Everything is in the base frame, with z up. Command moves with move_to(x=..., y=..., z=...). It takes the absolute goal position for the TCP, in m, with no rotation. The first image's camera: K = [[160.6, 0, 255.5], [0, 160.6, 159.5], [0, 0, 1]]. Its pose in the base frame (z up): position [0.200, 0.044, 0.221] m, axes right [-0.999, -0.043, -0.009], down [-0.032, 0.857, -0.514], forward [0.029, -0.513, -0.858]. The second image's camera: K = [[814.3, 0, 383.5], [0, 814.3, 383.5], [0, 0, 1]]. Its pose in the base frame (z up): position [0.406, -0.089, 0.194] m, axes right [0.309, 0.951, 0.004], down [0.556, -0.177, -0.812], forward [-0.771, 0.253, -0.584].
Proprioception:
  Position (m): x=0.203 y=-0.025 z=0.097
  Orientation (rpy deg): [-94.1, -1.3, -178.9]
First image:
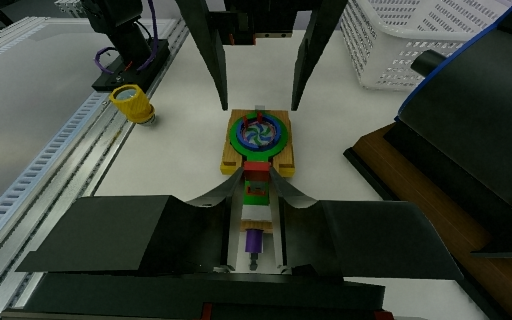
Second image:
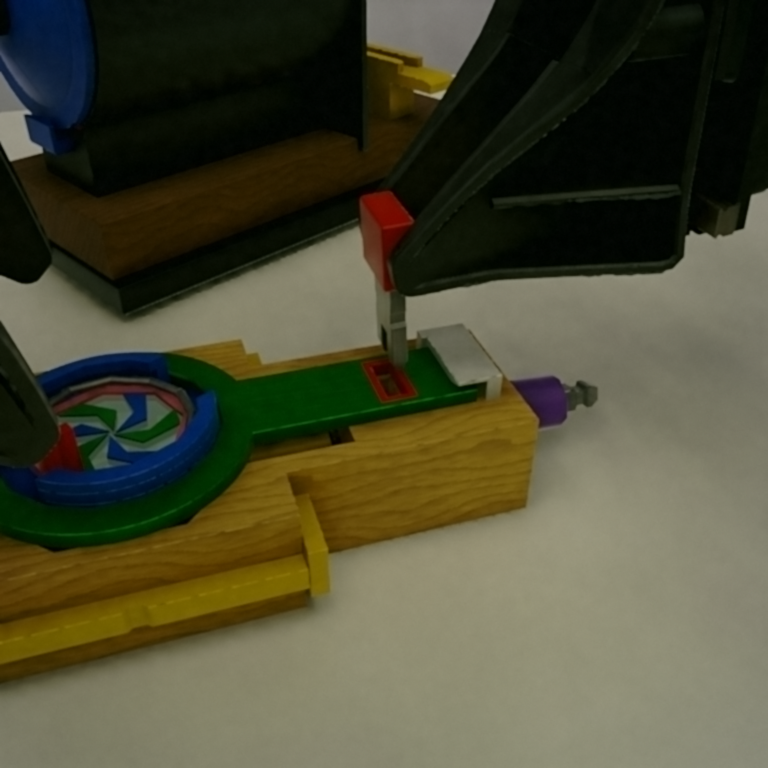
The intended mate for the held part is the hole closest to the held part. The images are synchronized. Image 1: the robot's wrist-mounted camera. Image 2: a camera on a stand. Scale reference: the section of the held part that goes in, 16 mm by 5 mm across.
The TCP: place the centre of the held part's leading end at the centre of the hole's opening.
move_to(x=0.205, y=-0.027, z=0.091)
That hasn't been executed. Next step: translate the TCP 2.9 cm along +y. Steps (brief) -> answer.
Now at x=0.203 y=-0.025 z=0.097
Move by x=0.000 y=0.029 z=0.000
x: 0.203 + 0.000 = 0.203
y: -0.025 + 0.029 = 0.004
z: 0.097 + 0.000 = 0.097
=> move_to(x=0.203, y=0.004, z=0.097)
